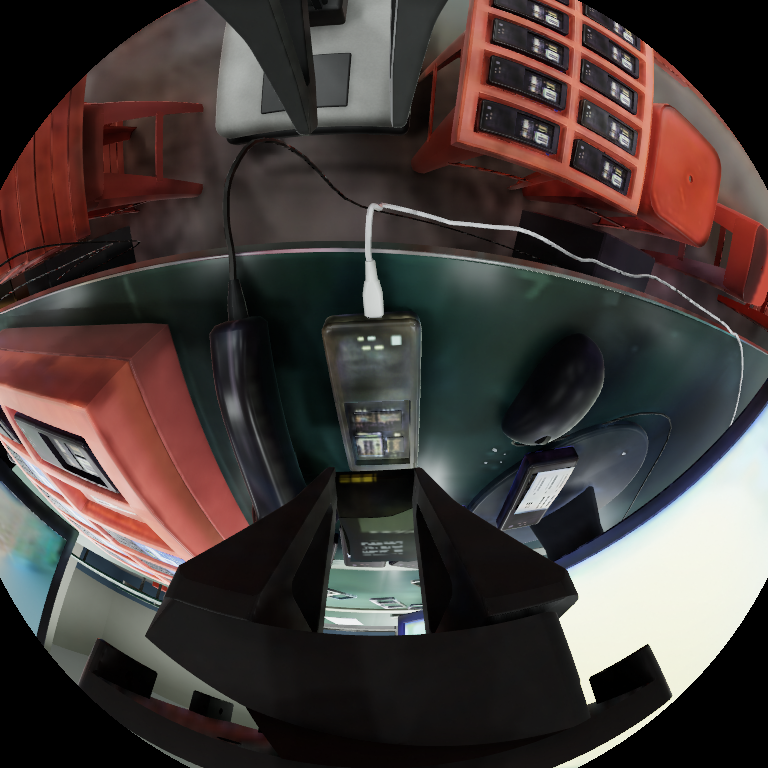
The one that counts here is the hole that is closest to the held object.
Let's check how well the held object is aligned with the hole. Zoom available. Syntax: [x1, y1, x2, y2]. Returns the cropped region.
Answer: [240, 280, 560, 600]
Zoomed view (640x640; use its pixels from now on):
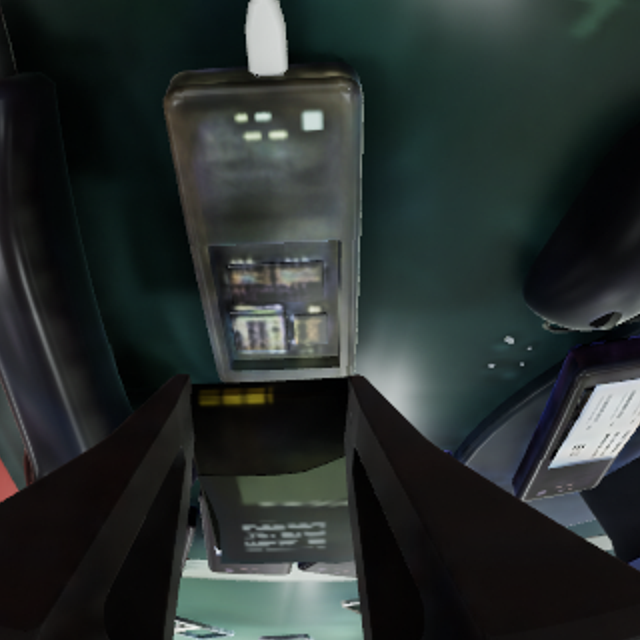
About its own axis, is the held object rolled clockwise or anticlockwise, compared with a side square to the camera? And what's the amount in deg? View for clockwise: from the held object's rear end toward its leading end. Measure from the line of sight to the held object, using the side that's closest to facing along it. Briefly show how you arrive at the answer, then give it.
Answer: Across its leading end, its midline runs from (201, 469) to (351, 463)
Square to the camera, that would run from (201, 465) to (351, 467)
So it's rolled about 5° anticlockwise
Answer: Anticlockwise, 5 degrees
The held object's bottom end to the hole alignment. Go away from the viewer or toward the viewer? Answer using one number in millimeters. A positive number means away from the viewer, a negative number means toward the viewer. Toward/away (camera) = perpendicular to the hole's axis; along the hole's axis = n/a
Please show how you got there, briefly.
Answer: Leading end at (276, 467), hole at (280, 313)
Gap along the axis ≈ 57.2 mm
Pushed straight in, it lands at (277, 290)
Its miss has a component of 22.7 px toward the viewer
Scale that way ≈ 2.34 px/mm
Offset = 22.7 / 2.34 = 9.7 mm
Answer: 9.7
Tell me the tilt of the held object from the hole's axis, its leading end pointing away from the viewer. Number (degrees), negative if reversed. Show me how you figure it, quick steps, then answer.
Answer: If it were straight, the held object would be seen about 62° from end-on
It's seen about 48° from end-on
Its rear end leans 62 - 48 = 14° toward the viewer, so its leading end points away from the viewer
Answer: 14
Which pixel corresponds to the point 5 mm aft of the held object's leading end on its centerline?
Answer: (276, 483)
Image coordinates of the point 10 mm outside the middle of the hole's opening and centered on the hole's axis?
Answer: (280, 338)
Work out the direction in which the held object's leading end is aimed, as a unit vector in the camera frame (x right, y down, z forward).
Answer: [-0.01, -0.38, 0.92]
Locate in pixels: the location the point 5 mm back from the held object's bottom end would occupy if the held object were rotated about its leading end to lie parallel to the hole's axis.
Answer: (276, 486)
